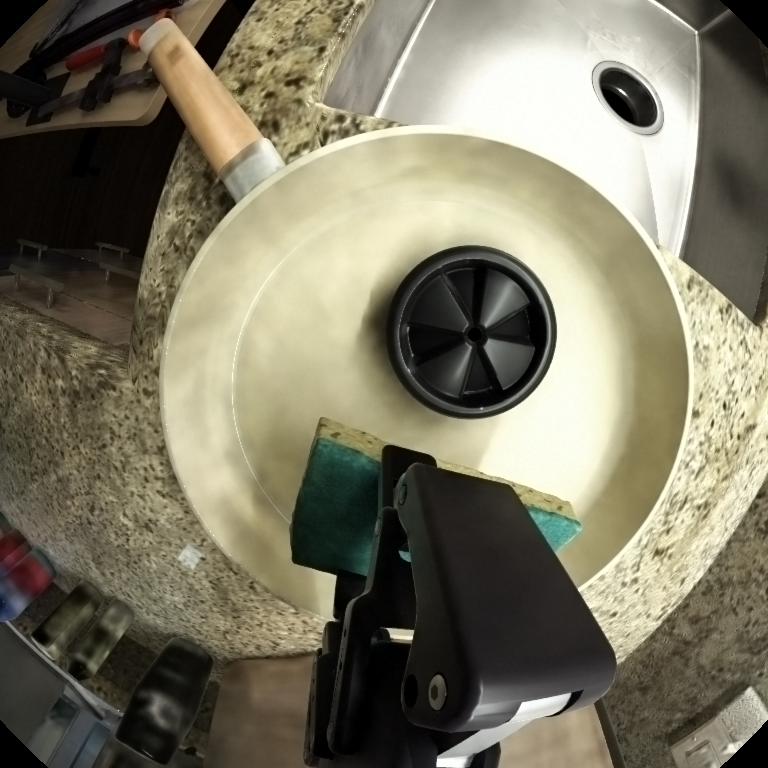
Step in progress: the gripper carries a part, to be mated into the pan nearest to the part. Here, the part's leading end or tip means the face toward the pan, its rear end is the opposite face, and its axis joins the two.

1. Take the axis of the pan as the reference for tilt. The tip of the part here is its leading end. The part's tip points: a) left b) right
b
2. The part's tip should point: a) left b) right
a
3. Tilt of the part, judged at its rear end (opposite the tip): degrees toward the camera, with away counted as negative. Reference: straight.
-6.7°
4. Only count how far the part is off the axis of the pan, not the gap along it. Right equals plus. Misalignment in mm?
-10 mm
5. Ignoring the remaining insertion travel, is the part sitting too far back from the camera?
Yes.
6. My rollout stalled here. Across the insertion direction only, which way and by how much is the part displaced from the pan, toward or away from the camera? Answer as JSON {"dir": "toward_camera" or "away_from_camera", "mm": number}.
{"dir": "away_from_camera", "mm": 27}
